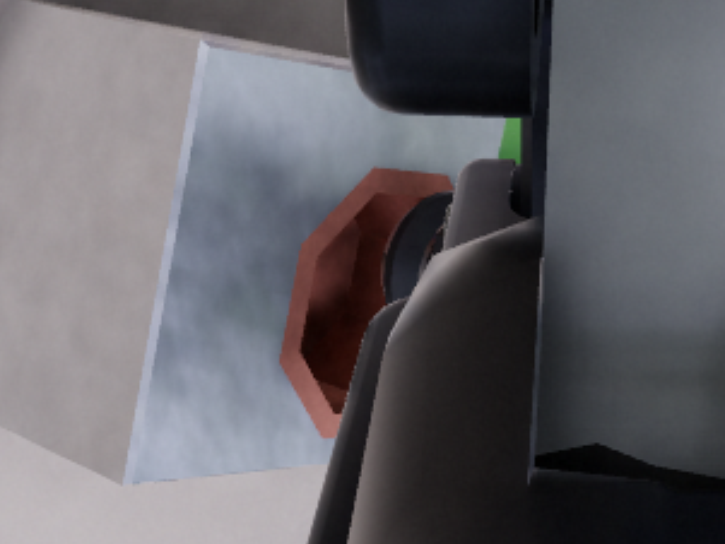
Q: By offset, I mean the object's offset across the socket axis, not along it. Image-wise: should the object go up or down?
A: Down
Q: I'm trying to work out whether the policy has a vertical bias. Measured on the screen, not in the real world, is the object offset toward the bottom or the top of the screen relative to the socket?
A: Top
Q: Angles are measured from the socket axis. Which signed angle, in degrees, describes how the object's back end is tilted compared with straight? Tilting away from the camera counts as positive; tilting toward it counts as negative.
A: -4.1°
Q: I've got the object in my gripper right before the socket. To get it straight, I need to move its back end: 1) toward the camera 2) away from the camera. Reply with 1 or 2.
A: 2
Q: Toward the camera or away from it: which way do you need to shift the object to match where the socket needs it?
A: Toward
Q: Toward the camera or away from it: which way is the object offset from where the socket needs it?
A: Away
